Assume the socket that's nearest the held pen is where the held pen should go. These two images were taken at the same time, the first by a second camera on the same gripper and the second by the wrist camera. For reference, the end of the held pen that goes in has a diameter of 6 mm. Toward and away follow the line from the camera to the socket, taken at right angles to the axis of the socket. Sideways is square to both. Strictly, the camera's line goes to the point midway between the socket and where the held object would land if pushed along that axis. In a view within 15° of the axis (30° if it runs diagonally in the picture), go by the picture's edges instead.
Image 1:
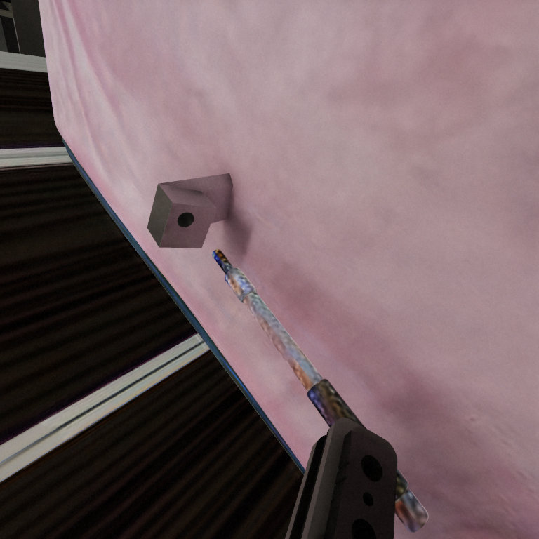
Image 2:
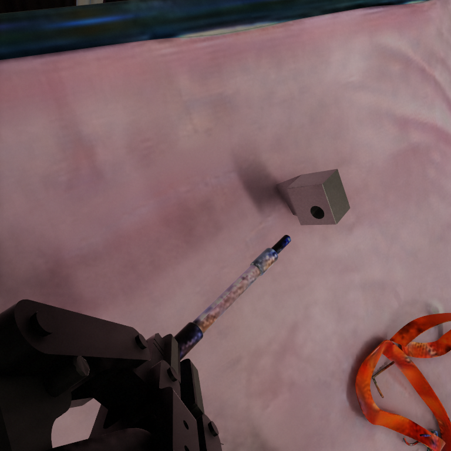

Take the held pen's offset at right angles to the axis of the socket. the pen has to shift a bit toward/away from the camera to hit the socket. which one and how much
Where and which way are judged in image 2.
toward, 3 mm
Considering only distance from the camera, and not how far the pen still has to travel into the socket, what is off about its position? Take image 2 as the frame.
It is too far from the camera
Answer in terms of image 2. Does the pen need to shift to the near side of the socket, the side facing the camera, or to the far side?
near
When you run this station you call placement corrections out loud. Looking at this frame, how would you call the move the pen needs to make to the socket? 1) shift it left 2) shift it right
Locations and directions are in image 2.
2
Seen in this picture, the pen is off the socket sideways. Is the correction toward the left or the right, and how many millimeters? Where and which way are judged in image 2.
Toward the right, 3 mm
